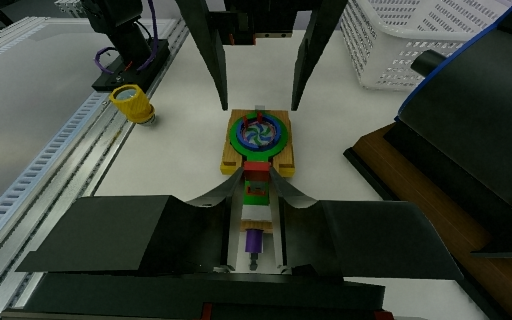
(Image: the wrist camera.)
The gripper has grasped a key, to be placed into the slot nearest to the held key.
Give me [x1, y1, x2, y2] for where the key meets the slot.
[200, 130, 300, 230]
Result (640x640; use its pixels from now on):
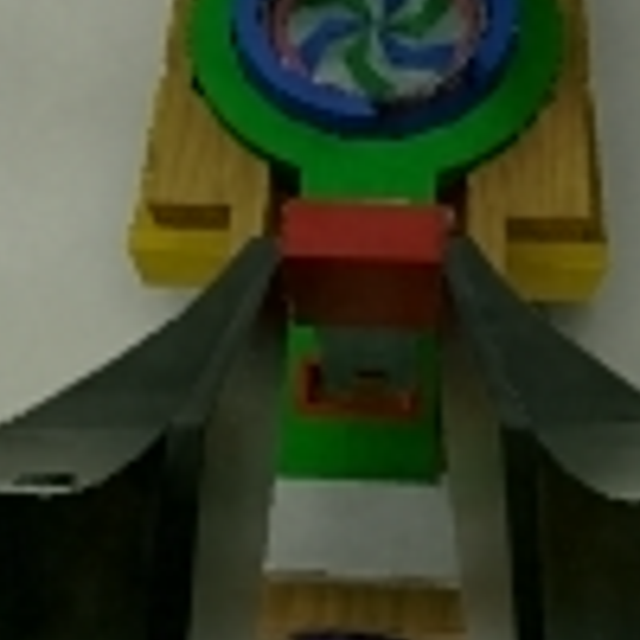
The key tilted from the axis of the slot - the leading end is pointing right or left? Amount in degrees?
right, 1°
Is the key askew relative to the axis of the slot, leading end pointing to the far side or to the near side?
near side
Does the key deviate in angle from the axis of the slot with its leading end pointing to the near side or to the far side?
near side
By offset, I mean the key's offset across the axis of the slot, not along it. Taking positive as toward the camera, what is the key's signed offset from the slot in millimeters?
+2 mm
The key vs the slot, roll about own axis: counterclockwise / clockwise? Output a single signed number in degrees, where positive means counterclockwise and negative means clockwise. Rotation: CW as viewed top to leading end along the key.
0
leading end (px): (370, 385)
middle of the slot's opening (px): (359, 386)
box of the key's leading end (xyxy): [329, 375, 412, 396]
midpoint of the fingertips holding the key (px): (364, 227)
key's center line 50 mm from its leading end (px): (363, 236)
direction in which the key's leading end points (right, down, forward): [0.03, 0.56, 0.83]
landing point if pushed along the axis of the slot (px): (370, 397)
